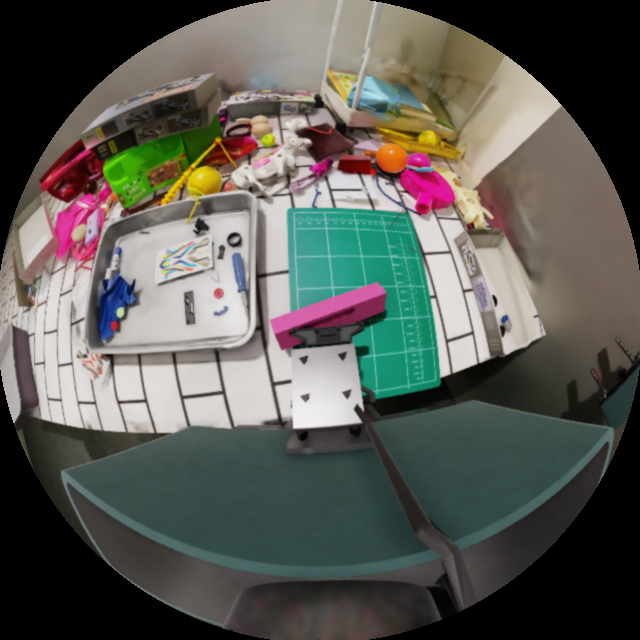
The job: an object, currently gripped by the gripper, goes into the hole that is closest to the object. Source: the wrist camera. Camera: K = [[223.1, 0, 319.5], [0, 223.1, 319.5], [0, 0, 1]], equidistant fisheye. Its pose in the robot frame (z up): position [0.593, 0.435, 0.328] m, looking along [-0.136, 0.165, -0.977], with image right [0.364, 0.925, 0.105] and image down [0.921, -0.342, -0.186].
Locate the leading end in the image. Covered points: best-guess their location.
[327, 326]
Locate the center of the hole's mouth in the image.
[322, 322]
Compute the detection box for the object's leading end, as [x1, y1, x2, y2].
[291, 320, 363, 331]
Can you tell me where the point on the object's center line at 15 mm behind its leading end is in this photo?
[328, 337]
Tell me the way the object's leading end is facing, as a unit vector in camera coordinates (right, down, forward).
[-0.04, -0.74, 0.67]
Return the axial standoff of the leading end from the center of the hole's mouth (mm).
15.9 mm
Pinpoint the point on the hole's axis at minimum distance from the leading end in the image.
[327, 331]
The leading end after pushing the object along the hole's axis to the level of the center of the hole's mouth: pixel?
[321, 316]
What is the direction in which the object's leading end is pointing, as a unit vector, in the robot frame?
[-0.79, 0.33, -0.52]
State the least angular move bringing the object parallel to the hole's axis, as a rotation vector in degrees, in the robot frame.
[-10, 1, 16]
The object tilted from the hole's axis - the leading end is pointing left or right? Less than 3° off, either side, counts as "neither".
Right
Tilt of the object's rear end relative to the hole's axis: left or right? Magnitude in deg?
Left, 19°
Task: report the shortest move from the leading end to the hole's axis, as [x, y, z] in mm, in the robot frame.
[5.3, -0.2, -8.3]
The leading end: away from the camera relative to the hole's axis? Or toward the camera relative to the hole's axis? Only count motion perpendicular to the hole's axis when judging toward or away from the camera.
Toward
